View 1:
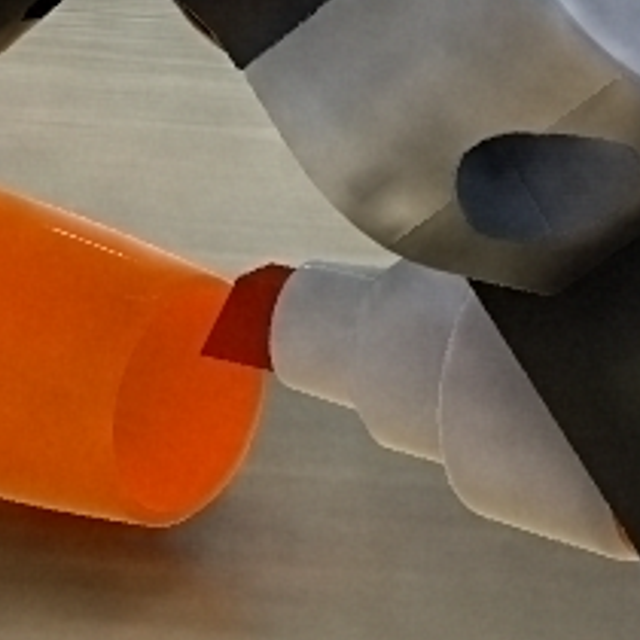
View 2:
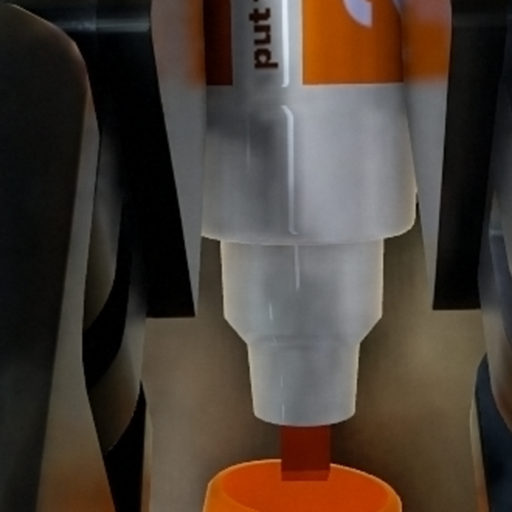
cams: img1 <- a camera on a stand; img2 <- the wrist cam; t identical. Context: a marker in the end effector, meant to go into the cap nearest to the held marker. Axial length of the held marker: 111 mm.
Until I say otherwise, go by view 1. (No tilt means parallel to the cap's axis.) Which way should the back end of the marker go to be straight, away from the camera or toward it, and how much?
Toward the camera, 4.3 degrees.

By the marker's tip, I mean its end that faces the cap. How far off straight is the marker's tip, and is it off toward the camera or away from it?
4.3°, toward the camera

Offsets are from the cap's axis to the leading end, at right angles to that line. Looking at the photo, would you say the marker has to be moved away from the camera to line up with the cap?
Yes

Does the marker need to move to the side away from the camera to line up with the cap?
Yes

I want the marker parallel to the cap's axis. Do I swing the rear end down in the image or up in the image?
down

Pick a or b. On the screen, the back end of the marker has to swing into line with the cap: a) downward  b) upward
a
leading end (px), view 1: (217, 321)
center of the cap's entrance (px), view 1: (187, 402)
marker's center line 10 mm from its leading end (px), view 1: (366, 354)
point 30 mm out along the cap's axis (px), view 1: (624, 535)
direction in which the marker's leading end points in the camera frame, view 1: [-0.83, -0.24, 0.50]
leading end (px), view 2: (305, 488)
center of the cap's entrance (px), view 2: (304, 489)
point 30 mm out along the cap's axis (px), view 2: (333, 101)
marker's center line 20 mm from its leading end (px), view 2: (301, 214)
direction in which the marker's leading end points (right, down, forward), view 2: [0.02, 1.00, 0.06]
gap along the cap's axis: 1.9 mm
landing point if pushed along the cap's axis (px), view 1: (191, 314)
